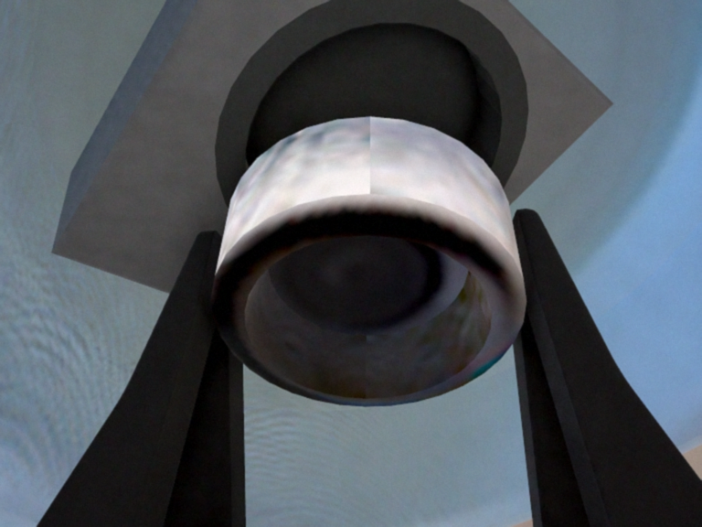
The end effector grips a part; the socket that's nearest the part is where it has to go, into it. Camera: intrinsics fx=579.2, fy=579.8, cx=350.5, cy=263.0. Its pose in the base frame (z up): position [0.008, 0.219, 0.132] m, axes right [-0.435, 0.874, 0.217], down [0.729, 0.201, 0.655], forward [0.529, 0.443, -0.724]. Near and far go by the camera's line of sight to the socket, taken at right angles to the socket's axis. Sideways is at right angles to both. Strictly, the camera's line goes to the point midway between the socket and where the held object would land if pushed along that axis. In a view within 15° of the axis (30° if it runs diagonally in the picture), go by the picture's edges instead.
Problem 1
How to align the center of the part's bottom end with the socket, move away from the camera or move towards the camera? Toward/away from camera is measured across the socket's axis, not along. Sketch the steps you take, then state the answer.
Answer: Leading end at x=368, y=243, socket at x=377, y=156
Gap along the axis ≈ 19.7 mm
Pushed straight in, it lands at x=347, y=187
Its miss has a component of 16.3 px away from the camera
Scale that way ≈ 3.75 px/mm
Offset = 16.3 / 3.75 = 4.3 mm
=> Towards
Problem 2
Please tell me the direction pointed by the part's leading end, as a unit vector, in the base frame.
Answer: [-0.13, 0.21, -0.97]
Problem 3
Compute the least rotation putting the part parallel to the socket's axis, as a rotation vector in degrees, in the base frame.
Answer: [-12, -7, 0]
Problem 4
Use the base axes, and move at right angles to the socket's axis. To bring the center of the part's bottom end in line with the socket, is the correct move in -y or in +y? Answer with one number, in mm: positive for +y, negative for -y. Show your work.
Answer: Move right ≈ 8.9 mm, along [-0.73, 0.69, 0.00]
Move away from the camera ≈ -4.4 mm, along [0.69, 0.73, 0.00]
y: 8.9 × 0.69 + -4.4 × 0.73 = 2.9 mm
=> 2.9
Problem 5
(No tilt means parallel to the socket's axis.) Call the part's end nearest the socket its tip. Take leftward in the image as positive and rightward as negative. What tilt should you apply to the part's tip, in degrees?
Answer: 14°
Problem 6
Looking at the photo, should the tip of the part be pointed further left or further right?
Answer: It should be pointed further left.
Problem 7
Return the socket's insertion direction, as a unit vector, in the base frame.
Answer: [0.00, 0.00, -1.00]
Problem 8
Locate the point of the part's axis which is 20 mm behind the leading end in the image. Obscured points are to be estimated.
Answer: x=367, y=320
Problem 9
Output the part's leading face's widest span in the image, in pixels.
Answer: 284 px
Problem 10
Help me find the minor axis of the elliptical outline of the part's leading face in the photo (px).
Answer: 216 px
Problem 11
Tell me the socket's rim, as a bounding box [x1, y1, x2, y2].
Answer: [246, 22, 502, 255]
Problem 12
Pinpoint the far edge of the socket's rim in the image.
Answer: x=412, y=244
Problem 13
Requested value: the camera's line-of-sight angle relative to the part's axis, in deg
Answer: 41°
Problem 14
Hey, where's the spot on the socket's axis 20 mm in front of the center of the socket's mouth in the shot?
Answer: x=404, y=211
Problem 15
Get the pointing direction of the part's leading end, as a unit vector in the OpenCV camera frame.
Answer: [0.03, -0.69, 0.73]
